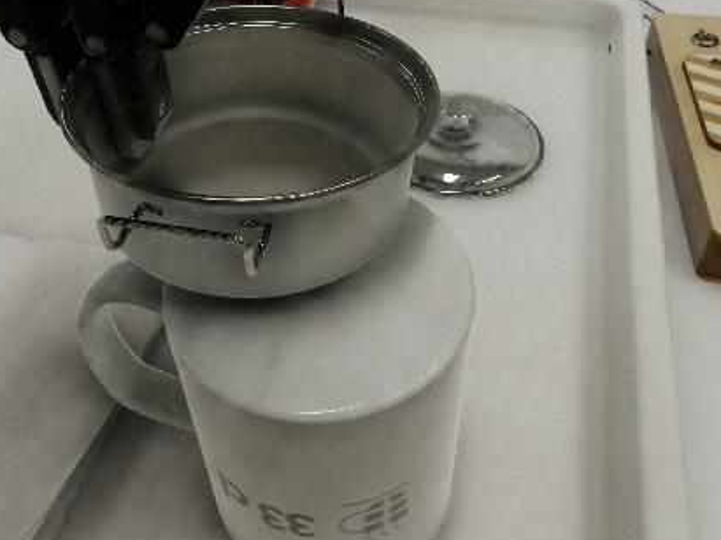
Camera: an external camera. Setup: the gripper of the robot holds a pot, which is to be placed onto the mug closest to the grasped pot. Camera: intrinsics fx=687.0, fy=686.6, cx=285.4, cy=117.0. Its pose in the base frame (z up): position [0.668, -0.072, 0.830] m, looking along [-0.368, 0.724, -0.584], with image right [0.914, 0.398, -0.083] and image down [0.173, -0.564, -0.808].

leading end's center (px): [255, 192]
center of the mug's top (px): [315, 272]
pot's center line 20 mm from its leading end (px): [253, 137]
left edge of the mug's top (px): [161, 291]
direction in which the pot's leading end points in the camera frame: [0.00, 0.84, 0.55]
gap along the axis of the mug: 4 mm
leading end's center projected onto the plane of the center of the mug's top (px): [256, 200]
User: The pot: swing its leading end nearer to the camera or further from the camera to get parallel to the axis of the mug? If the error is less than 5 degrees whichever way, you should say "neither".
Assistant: neither
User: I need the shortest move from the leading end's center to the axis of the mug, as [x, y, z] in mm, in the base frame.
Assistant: [27.2, -20.2, 0.0]
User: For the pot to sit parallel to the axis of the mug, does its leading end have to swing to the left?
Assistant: no
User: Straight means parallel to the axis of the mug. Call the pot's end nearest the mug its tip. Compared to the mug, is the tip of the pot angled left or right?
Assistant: Left.
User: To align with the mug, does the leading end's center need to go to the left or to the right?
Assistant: right
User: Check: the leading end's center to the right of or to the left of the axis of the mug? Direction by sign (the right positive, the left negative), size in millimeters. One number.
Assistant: -14
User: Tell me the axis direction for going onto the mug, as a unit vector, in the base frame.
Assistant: [0.00, 0.00, -1.00]
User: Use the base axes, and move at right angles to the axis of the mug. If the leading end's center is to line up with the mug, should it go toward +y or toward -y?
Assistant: -y
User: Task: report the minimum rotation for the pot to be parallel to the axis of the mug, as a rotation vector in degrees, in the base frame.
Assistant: [4, -3, 0]
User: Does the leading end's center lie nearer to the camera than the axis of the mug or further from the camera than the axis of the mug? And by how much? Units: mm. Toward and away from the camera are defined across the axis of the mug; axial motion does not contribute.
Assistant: 31 mm further
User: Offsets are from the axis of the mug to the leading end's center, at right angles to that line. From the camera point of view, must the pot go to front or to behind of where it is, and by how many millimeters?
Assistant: To front, 31 mm
